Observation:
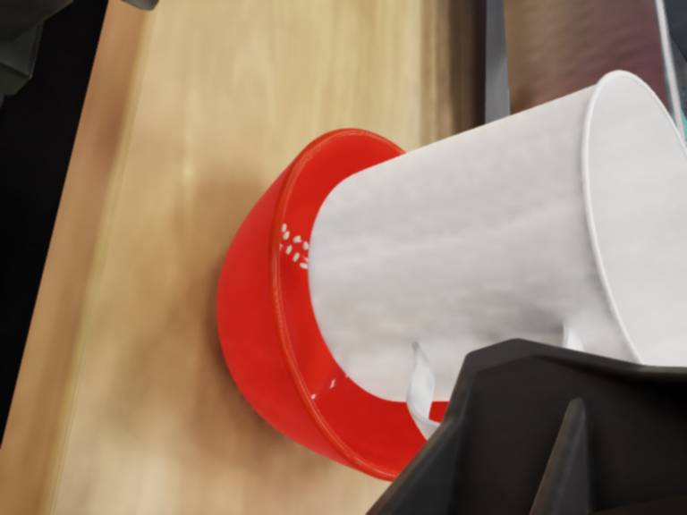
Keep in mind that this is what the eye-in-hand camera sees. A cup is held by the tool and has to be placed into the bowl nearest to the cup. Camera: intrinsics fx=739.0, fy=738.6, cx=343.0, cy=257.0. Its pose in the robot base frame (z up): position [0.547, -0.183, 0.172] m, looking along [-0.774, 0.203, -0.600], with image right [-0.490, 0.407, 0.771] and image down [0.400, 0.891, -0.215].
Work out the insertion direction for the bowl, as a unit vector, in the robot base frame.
[0.00, 0.00, -1.00]

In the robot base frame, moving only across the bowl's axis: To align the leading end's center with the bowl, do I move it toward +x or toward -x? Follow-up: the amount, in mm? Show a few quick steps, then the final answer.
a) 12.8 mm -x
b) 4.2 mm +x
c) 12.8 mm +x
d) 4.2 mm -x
Move toward the bottom of the picture ≈ 4.9 mm, along [0.33, 0.95, 0.00]
Move away from the viewer ≈ 15.2 mm, along [-0.95, 0.33, 0.00]
x: 4.9 × 0.33 + 15.2 × -0.95 = -12.8 mm
Answer: a

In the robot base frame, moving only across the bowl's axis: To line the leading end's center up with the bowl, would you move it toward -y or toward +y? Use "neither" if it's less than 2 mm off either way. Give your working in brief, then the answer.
Move toward the bottom of the picture ≈ 4.9 mm, along [0.33, 0.95, 0.00]
Move away from the viewer ≈ 15.2 mm, along [-0.95, 0.33, 0.00]
y: 4.9 × 0.95 + 15.2 × 0.33 = 9.7 mm
Answer: +y

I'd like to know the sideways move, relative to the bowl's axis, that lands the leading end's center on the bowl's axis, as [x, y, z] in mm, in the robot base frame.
[-12.7, 9.6, 0.0]

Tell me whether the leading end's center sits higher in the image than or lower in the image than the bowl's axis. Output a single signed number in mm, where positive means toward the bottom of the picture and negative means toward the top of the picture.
-4.9

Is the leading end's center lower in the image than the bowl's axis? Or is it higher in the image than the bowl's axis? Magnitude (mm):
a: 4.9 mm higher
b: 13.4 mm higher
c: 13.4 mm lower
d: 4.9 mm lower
a

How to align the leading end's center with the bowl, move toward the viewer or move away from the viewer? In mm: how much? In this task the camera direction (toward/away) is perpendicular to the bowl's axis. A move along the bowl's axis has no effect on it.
15.2 mm away

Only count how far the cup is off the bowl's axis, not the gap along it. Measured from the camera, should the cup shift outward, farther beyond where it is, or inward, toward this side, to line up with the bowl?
Outward

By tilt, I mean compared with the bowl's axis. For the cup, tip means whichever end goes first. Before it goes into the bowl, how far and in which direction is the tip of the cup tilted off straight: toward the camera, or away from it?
4° away from the camera

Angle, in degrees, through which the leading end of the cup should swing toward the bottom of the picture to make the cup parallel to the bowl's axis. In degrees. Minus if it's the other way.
+2

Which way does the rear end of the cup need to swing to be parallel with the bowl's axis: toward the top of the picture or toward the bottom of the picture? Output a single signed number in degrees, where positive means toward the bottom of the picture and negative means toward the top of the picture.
-2
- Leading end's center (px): (383, 285)
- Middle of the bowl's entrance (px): (393, 299)
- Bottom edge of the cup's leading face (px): (406, 395)
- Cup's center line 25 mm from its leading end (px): (454, 271)
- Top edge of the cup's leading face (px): (361, 177)
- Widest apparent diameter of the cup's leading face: 225 px
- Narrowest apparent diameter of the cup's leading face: 141 px
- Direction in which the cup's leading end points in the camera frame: [-0.73, 0.18, 0.66]
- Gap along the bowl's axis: 7.9 mm
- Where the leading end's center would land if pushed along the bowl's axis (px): (362, 290)
